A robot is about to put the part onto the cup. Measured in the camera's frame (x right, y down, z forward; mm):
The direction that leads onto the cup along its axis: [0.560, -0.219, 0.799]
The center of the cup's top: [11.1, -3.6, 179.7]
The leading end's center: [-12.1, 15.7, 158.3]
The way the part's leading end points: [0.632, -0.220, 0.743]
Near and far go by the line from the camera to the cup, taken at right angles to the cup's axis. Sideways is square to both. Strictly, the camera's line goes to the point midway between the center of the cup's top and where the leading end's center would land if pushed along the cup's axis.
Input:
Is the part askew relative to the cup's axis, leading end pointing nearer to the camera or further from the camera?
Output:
nearer
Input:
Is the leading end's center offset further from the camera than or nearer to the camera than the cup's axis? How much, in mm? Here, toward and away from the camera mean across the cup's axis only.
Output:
further, 11 mm
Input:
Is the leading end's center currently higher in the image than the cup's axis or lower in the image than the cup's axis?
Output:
lower
